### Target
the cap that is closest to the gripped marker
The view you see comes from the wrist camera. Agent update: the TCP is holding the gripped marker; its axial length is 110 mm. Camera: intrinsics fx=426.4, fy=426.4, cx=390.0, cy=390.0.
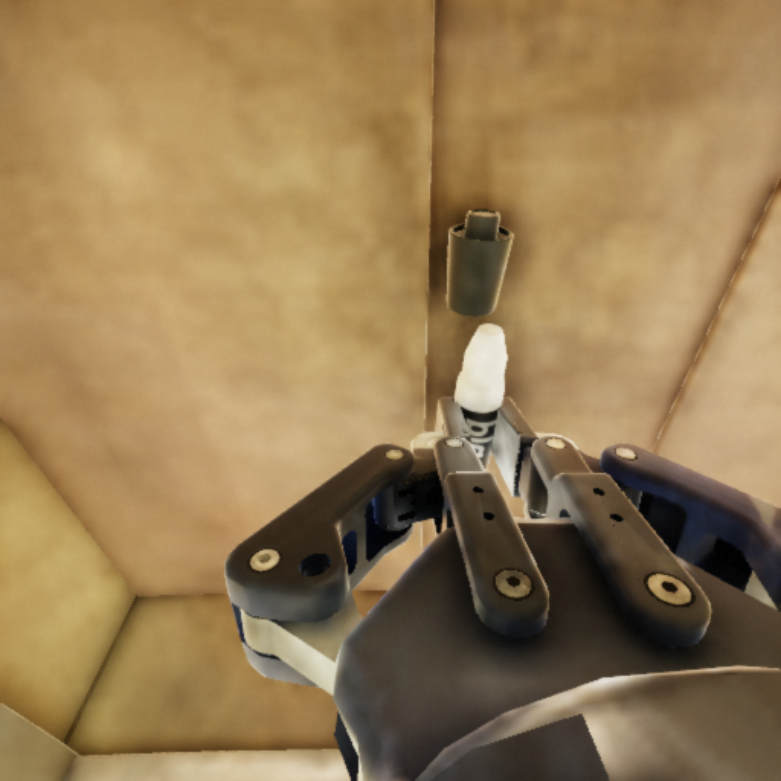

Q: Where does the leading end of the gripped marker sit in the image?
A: (490, 329)
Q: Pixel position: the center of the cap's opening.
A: (470, 305)
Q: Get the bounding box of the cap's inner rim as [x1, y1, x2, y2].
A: [447, 295, 494, 315]
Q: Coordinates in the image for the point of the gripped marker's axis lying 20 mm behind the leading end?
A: (481, 378)
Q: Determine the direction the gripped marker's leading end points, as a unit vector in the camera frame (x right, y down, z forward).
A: [0.02, -0.80, -0.61]
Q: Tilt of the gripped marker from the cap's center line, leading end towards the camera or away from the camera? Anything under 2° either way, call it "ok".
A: ok
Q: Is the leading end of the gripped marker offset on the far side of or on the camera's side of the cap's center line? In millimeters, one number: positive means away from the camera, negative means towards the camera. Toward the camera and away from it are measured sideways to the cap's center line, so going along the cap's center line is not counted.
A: 2.2
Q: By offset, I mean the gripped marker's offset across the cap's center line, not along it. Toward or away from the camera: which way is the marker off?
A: Away from the camera
